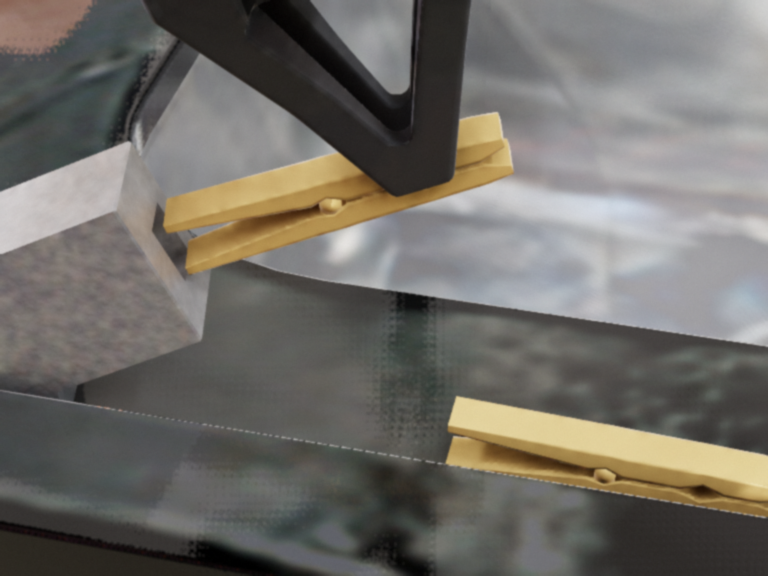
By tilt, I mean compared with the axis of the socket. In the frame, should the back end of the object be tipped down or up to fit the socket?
up
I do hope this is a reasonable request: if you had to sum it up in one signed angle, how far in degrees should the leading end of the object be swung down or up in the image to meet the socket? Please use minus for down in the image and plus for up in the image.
-4°
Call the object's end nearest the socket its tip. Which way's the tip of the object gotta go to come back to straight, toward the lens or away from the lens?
Away
